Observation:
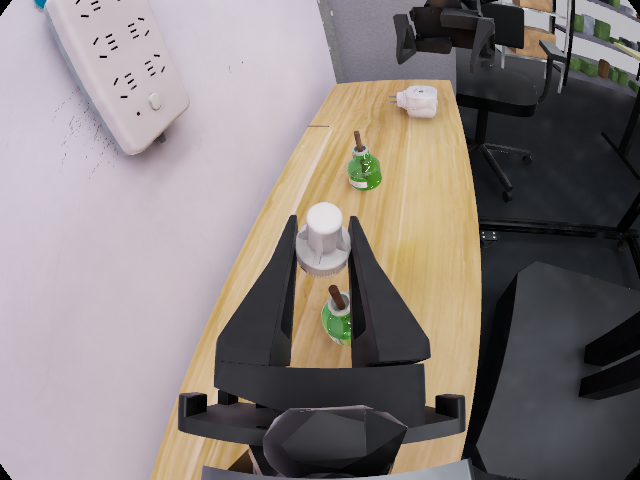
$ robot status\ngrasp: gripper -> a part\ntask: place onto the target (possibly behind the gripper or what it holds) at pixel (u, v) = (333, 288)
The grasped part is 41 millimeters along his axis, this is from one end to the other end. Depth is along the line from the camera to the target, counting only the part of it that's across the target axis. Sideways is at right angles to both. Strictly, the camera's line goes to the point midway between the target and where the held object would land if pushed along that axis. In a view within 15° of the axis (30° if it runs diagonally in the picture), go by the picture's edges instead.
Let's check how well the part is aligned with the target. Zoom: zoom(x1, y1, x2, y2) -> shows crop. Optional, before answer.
zoom(280, 210, 400, 330)
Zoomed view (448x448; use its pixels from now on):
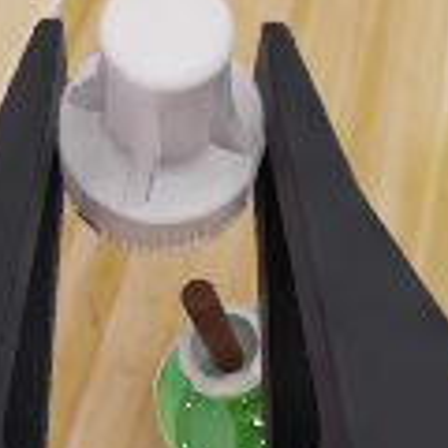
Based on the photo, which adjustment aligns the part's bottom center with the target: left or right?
left
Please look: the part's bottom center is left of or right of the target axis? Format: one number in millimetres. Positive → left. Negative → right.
-3.9
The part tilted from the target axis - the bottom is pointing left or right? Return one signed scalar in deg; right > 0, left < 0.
-9
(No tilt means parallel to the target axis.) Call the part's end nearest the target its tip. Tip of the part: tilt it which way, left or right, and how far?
9° to the right
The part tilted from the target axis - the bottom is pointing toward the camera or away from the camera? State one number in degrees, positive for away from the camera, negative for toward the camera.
18
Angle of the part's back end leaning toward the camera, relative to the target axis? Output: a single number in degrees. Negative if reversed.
18
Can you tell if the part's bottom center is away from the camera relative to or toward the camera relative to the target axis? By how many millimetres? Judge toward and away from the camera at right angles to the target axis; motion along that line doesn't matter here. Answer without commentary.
toward, 6.8 mm
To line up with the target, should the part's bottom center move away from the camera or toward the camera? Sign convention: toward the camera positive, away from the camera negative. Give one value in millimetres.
-6.8
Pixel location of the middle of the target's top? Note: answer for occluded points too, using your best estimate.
(197, 294)
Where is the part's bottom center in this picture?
(159, 157)
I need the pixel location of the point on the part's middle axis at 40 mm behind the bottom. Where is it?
(166, 28)
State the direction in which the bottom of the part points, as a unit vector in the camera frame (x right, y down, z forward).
[-0.01, 0.40, 0.92]
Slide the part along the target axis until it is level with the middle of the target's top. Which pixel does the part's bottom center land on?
(229, 313)
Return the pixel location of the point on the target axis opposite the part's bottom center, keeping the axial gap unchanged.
(120, 136)
